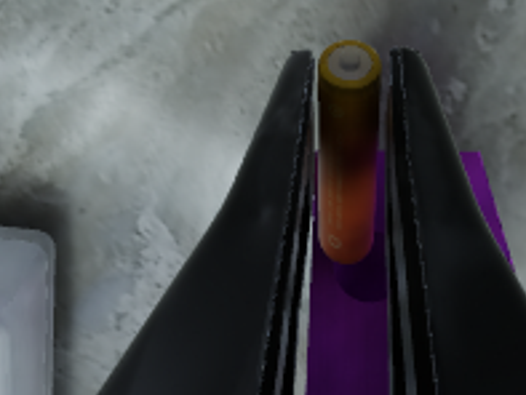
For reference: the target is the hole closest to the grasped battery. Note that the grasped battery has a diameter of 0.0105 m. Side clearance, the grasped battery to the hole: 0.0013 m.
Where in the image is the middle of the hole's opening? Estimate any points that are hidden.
(367, 263)
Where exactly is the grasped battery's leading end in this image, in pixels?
(346, 236)
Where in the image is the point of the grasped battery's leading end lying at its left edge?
(319, 234)
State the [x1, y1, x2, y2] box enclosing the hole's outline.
[332, 228, 402, 302]
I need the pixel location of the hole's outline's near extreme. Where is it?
(367, 302)
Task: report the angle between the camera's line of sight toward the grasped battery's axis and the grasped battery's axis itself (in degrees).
31
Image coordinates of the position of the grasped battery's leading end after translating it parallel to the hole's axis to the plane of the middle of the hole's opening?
(346, 245)
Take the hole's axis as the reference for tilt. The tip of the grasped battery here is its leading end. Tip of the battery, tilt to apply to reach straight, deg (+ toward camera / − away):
7°
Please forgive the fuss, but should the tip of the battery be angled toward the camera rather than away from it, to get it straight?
Yes
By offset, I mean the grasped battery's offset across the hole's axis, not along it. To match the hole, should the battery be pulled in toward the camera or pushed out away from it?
Pulled in
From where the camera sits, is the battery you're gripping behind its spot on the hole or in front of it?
Behind
